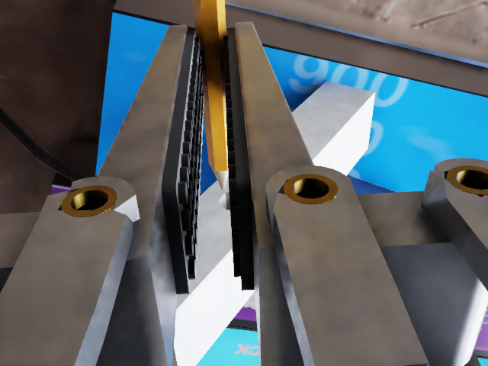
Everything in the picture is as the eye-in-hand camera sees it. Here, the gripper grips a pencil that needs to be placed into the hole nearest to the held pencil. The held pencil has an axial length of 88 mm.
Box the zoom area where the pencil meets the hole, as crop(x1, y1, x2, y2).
crop(150, 130, 280, 260)
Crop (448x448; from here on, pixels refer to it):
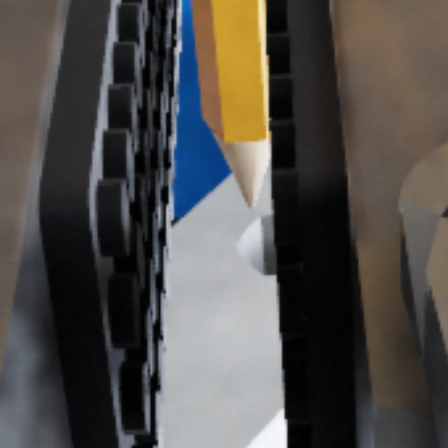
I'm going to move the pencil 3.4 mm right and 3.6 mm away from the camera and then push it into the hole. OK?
Not yet. That move goes the wrong way. Swing the pencil's rear end 9 degrees away from the camera, pivoting on its leading end. Shift the pencil 3.4 mm right and 3.6 mm toward the camera. Then push it straight in.
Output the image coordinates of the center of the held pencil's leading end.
[251, 206]
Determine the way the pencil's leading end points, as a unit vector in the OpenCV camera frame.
[0.02, 0.69, 0.72]
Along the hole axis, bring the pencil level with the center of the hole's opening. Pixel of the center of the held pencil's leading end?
[252, 223]
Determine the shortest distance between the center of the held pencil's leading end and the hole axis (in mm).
4.9 mm
